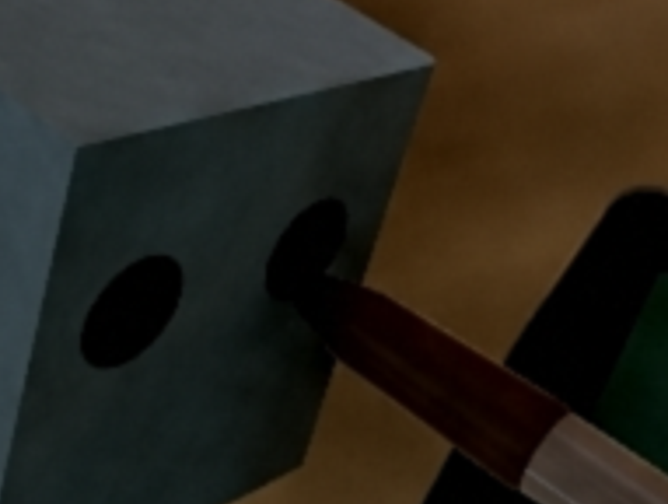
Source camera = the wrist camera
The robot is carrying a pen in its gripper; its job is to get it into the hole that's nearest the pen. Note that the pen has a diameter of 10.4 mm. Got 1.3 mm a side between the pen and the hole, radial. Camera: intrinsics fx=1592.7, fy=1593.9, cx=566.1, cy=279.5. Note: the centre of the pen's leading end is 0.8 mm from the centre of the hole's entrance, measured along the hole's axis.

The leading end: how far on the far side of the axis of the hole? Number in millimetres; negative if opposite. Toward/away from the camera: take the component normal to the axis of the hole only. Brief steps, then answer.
Leading end at (292, 280), hole at (307, 249)
Gap along the axis ≈ 0.8 mm
Pushed straight in, it lands at (286, 276)
Its miss has a component of 1.4 px toward the camera
Scale that way ≈ 4.39 px/mm
Offset = 1.4 / 4.39 = 0.3 mm
So: -0.3
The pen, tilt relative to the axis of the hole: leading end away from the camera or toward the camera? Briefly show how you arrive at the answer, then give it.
If it were straight, the pen would be seen about 62° from end-on
It's seen about 66° from end-on
Its tail end leans 66 - 62 = 4° away from the camera, so its leading end points toward the camera
So: Toward
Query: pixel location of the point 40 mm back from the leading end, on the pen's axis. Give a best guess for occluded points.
(593, 483)
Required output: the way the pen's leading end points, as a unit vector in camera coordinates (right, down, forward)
[-0.81, -0.52, 0.27]
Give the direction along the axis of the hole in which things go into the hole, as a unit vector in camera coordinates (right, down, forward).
[-0.79, -0.51, 0.34]
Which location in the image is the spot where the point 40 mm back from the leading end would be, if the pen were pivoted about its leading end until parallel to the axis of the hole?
(585, 483)
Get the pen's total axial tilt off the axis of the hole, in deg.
4°
